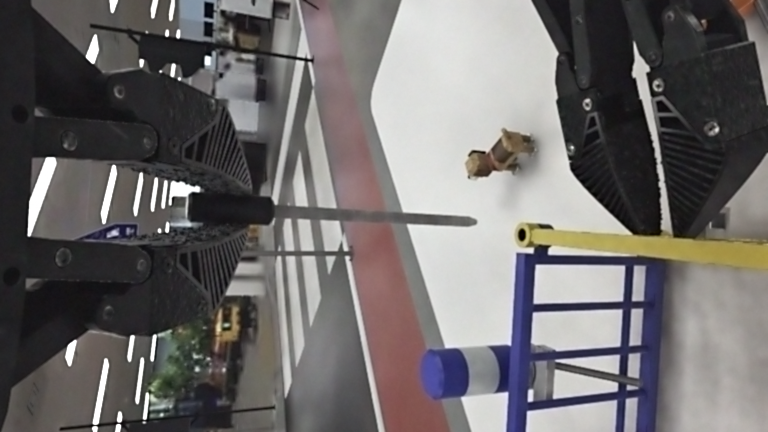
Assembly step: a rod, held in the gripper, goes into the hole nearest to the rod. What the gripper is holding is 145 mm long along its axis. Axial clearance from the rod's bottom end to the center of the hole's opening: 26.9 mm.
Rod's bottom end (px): (475, 222)
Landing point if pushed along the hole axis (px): (516, 223)
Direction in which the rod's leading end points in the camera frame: [0.90, 0.05, 0.43]
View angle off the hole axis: 53 degrees

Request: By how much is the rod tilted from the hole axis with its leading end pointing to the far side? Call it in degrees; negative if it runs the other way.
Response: 4

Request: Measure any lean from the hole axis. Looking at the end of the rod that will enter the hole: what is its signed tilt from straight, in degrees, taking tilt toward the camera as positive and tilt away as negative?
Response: -4°

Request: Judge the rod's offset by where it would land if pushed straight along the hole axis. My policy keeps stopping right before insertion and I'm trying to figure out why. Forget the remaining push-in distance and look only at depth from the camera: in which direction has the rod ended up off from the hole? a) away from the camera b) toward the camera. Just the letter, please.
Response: a

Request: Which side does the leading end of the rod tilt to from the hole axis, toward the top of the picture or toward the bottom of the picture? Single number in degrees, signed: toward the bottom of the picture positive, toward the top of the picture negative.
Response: 0

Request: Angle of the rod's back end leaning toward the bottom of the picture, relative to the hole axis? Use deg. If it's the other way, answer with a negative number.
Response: 0
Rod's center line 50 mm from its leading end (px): (393, 217)
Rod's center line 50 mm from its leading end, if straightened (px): (390, 218)

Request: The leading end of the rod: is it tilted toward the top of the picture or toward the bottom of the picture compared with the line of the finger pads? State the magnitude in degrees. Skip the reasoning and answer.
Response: 0 degrees
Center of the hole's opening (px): (521, 234)
